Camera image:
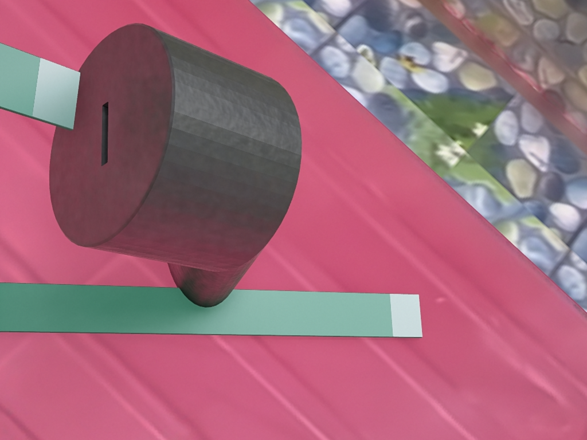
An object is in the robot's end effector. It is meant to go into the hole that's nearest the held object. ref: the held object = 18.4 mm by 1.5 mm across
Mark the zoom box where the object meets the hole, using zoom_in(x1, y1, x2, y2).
zoom_in(0, 40, 180, 220)
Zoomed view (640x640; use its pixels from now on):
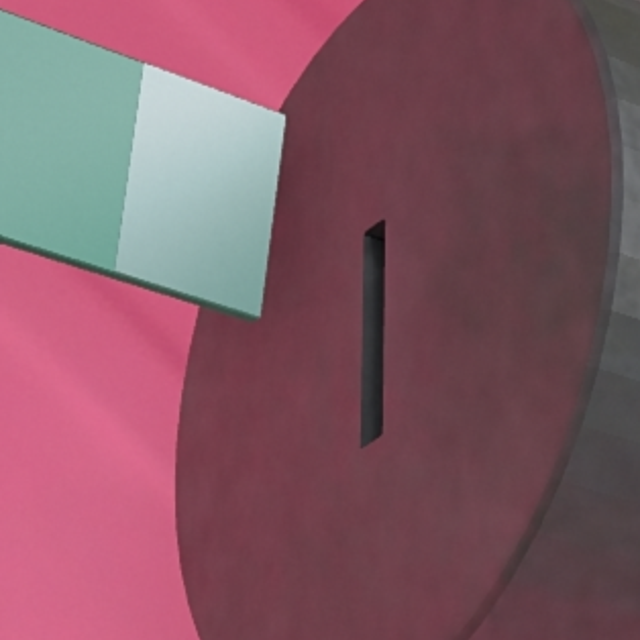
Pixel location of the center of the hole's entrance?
(373, 332)
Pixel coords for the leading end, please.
(268, 217)
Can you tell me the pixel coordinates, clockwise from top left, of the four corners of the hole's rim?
(363, 232), (385, 216), (382, 435), (360, 449)
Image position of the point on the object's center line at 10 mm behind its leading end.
(159, 179)
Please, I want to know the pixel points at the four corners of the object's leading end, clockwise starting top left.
(276, 119), (285, 115), (260, 317), (250, 321)
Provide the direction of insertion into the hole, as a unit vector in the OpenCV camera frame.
[0.72, 0.19, 0.67]
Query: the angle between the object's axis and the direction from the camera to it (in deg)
64.3°
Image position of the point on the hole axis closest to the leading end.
(283, 304)
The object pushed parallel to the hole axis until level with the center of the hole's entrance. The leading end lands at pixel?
(356, 246)
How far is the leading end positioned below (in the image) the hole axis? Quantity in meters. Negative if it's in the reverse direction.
-0.0066
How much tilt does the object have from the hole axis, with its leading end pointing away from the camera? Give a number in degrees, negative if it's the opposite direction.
0.5
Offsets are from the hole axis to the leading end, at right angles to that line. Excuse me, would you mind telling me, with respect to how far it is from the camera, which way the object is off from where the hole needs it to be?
Too far from the camera
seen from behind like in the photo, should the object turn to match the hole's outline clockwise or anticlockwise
anticlockwise
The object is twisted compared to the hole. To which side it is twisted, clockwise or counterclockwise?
Clockwise
